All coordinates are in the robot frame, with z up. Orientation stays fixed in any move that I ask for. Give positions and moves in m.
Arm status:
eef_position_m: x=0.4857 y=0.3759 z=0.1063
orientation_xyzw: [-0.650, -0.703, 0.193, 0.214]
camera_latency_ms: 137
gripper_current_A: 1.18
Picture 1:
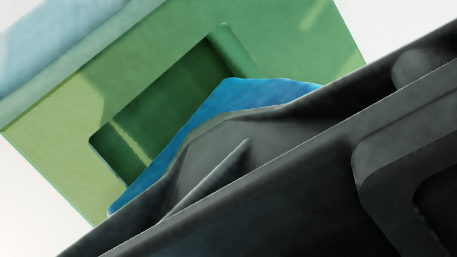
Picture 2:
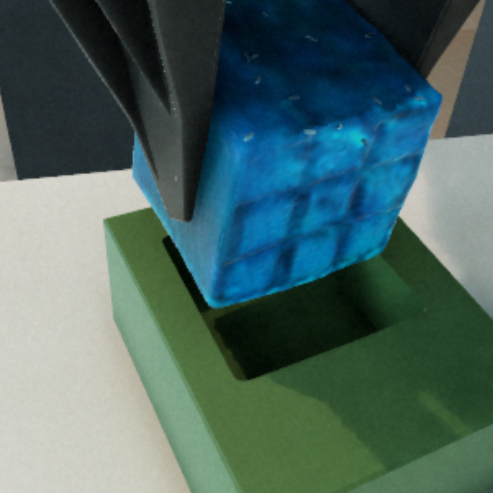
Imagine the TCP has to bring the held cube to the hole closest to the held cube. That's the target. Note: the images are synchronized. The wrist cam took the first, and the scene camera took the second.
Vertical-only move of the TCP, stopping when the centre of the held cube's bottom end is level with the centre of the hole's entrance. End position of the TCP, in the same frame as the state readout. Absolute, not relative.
x=0.4857 y=0.3759 z=0.0859
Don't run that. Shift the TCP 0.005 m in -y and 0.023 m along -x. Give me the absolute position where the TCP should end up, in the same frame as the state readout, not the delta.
x=0.4627 y=0.3709 z=0.1063
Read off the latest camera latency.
137 ms
